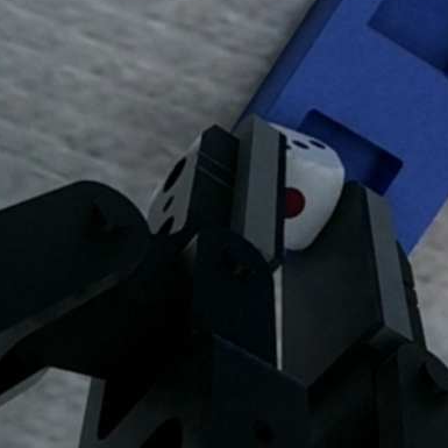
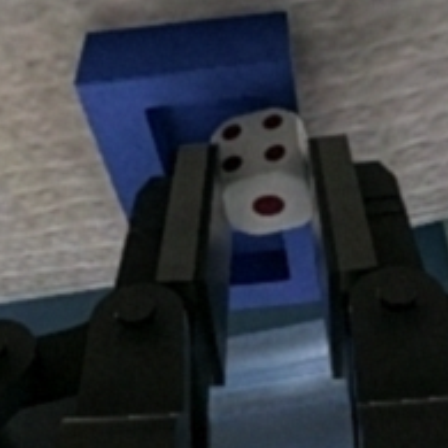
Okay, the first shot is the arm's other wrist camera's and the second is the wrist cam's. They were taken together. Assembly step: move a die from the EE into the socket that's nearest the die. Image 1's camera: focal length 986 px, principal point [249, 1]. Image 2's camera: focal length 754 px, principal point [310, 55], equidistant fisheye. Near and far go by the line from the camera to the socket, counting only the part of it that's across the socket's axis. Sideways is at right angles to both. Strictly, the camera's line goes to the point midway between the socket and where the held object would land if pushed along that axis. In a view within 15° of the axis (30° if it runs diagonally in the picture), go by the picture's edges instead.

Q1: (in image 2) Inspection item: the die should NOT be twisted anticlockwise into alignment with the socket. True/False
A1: True

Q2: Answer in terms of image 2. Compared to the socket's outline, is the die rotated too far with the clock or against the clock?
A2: against

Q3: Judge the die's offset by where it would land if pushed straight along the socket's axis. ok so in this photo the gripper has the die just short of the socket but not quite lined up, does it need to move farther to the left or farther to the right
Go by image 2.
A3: farther to the left

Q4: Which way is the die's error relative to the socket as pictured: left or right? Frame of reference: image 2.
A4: Right

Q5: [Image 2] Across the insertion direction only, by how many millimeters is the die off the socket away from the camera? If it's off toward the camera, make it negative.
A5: -3 mm

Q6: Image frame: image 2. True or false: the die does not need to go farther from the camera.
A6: False

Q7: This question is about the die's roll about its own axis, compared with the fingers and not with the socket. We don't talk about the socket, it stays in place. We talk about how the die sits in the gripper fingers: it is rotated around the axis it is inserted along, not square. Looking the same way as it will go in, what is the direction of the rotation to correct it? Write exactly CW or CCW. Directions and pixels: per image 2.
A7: CW
